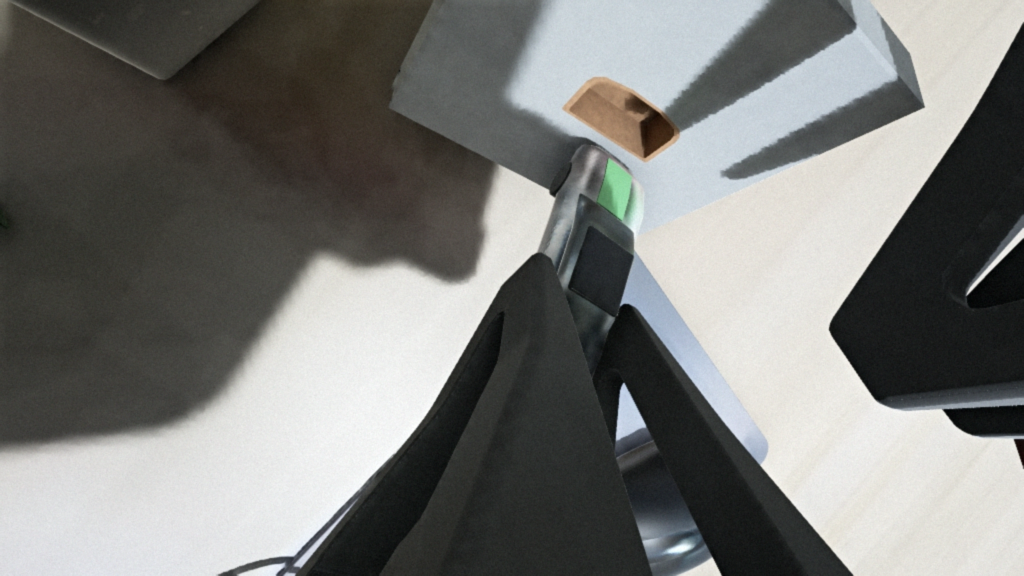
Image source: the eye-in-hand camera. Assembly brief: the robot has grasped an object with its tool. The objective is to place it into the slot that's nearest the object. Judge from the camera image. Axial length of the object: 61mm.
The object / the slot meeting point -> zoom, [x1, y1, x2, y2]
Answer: [470, 0, 780, 310]
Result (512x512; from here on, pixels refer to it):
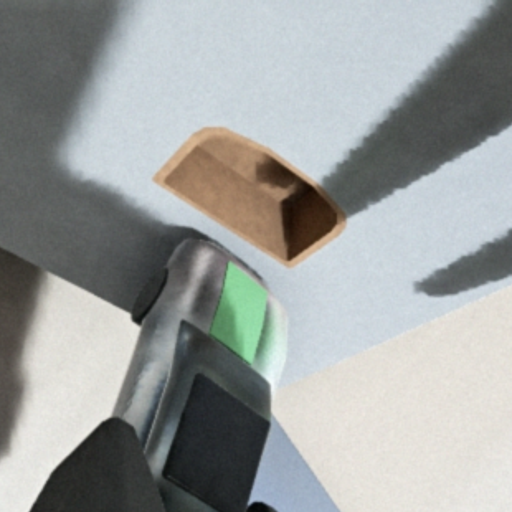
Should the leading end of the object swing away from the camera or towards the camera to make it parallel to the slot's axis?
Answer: towards
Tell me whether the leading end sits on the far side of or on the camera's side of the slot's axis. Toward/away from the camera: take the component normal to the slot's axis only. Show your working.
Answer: Leading end at [236, 270], slot at [258, 199]
Gap along the axis ≈ 1.4 mm
Pushed straight in, it lands at [236, 263]
Its miss has a component of 63.2 px away from the camera
Scale that way ≈ 4.7 px/mm
Offset = 63.2 / 4.7 = 13.4 mm
Answer: far side
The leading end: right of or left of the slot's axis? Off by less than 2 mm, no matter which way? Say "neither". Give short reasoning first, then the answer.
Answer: Leading end at [236, 270], slot at [258, 199]
Gap along the axis ≈ 1.4 mm
Pushed straight in, it lands at [236, 263]
Its miss has a component of 18.5 px left
Scale that way ≈ 6.97 px/mm
Offset = 18.5 / 6.97 = 2.7 mm
Answer: left
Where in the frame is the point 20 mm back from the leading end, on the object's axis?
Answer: [201, 376]
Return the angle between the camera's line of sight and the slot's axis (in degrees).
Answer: 47
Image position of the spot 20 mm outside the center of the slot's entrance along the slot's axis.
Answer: [252, 320]
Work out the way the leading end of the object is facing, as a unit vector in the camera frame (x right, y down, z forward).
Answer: [0.34, -0.87, 0.35]
